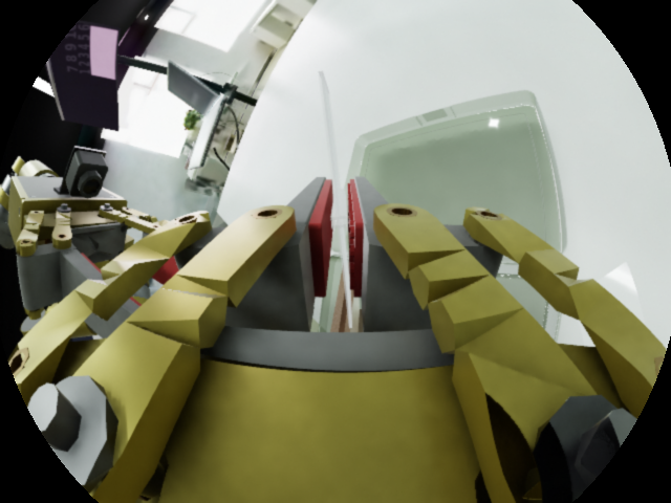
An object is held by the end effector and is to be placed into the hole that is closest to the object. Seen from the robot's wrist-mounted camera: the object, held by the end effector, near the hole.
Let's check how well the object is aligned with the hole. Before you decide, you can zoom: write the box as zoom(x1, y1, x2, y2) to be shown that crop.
zoom(150, 30, 490, 370)
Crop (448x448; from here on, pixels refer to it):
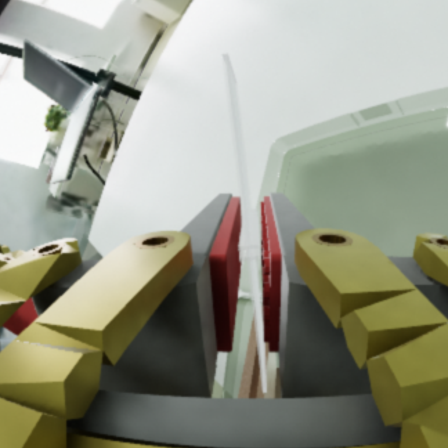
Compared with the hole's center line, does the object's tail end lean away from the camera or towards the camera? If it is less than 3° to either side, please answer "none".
none
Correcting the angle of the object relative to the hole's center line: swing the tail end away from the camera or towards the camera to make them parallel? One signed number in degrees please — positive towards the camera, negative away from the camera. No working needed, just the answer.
-1
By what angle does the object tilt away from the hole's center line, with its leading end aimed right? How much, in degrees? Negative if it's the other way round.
1
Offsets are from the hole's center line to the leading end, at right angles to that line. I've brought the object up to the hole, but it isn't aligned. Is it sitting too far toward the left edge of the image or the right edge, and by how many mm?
The right edge, 2.8 mm
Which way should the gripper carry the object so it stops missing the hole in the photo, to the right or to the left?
It should carry it to the left.
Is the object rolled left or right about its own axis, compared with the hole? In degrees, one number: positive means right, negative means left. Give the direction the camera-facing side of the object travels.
5
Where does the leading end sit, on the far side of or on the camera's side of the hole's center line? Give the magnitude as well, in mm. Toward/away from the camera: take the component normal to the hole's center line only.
far side, 1.7 mm
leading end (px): (263, 354)
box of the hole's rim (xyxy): [248, 328, 264, 401]
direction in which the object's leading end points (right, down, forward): [0.11, 0.88, 0.46]
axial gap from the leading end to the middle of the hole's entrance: 1.4 mm
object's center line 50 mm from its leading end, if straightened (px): (254, 243)
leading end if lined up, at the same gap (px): (257, 357)
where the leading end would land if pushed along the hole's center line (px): (263, 357)
